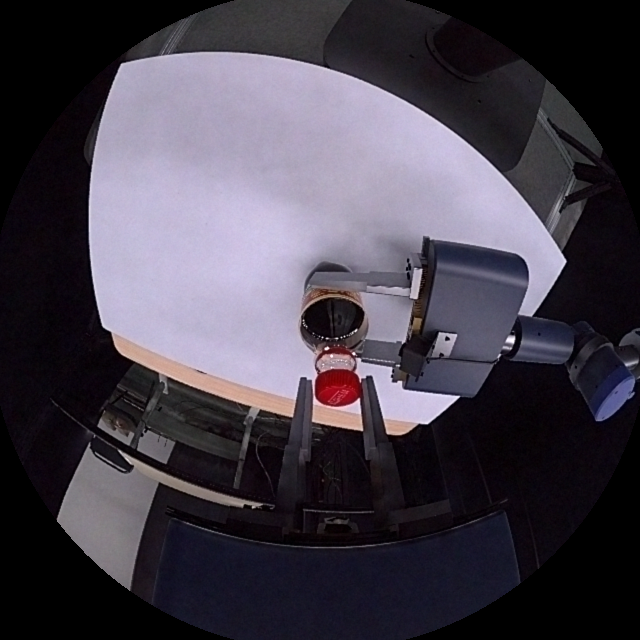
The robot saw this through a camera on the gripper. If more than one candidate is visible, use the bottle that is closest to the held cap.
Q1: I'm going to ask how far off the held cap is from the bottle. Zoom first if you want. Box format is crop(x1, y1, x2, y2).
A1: crop(290, 340, 390, 440)
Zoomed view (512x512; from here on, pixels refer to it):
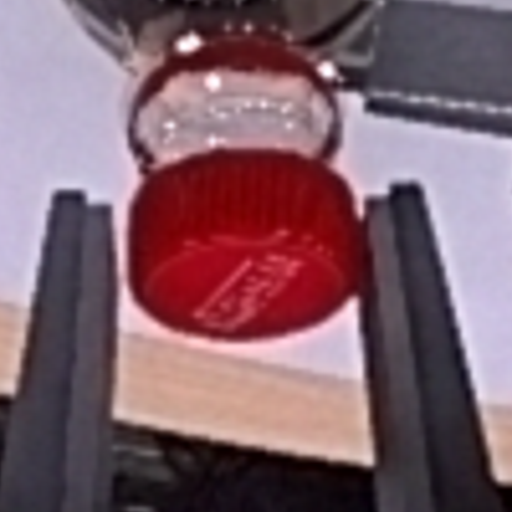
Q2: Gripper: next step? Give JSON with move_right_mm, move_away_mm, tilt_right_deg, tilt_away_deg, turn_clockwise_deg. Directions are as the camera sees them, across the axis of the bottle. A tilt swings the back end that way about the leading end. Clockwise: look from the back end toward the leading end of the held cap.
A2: {"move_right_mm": -0.3, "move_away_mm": 1.9, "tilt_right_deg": 1, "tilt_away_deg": -6, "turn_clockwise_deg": 0}
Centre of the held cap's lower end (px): [242, 211]
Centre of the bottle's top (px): [239, 201]
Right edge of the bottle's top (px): [333, 194]
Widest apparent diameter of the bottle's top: 189 px
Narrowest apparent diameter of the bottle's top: 120 px
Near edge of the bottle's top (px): [235, 136]
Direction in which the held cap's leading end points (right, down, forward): [0.02, -0.65, 0.76]
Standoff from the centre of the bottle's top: 3.5 mm
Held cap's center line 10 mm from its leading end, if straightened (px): [245, 272]
